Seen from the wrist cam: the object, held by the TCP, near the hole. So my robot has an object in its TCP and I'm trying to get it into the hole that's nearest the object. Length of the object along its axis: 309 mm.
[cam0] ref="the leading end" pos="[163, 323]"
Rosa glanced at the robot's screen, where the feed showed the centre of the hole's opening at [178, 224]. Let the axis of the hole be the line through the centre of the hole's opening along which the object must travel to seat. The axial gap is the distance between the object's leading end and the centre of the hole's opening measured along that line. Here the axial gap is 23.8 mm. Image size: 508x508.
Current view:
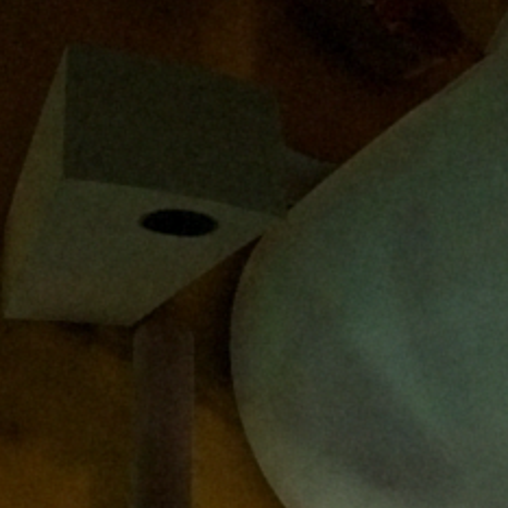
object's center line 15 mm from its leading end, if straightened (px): [163, 395]
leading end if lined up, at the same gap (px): [178, 327]
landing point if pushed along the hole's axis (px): [164, 218]
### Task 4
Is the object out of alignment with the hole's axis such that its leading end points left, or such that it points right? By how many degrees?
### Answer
left, 1°
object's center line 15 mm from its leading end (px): [164, 395]
